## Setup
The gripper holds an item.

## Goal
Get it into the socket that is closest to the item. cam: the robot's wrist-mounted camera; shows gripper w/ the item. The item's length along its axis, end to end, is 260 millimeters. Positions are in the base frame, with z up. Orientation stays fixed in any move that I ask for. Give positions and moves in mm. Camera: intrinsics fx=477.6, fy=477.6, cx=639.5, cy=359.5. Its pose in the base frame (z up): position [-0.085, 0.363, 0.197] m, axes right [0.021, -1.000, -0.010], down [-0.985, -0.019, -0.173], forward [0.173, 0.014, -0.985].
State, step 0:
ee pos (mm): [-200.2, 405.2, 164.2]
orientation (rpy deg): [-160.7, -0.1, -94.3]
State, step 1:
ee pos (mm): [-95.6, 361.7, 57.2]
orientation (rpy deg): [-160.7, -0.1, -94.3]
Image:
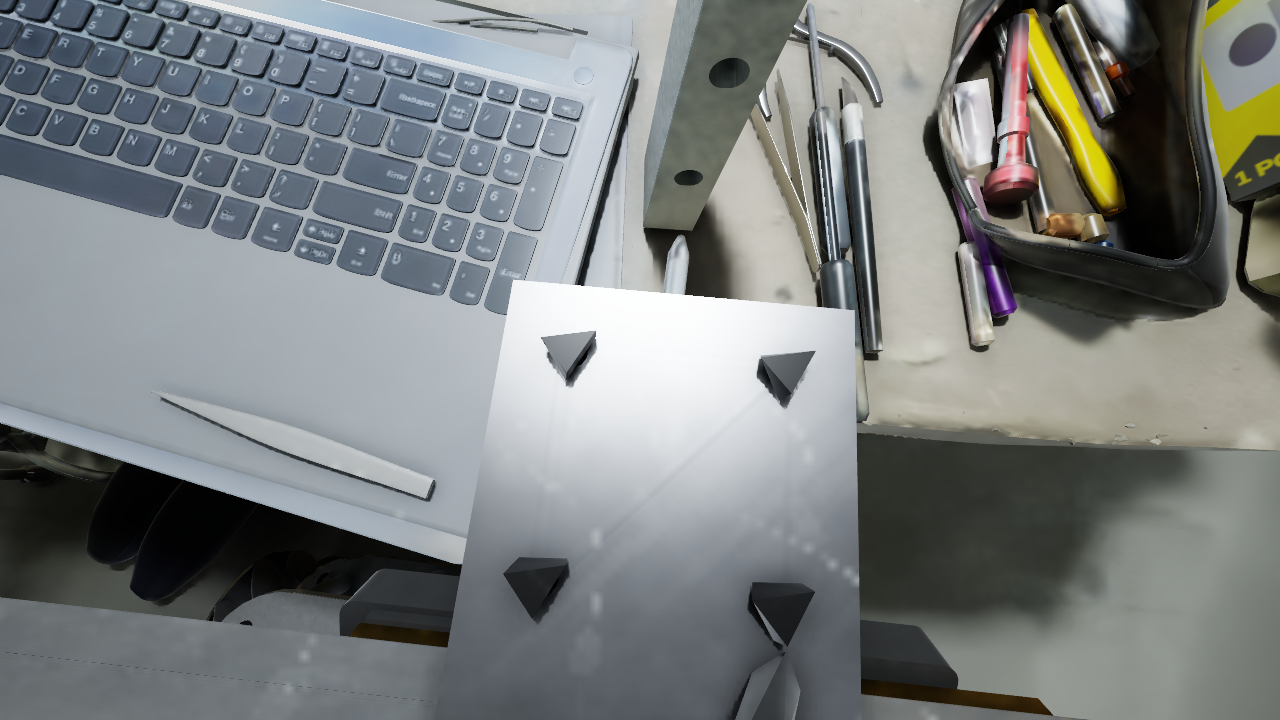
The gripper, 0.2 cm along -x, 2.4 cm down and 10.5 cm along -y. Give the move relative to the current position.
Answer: [-2.0, -105.0, -24.0]
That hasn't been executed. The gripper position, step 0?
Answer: [-200.2, 405.2, 164.2]
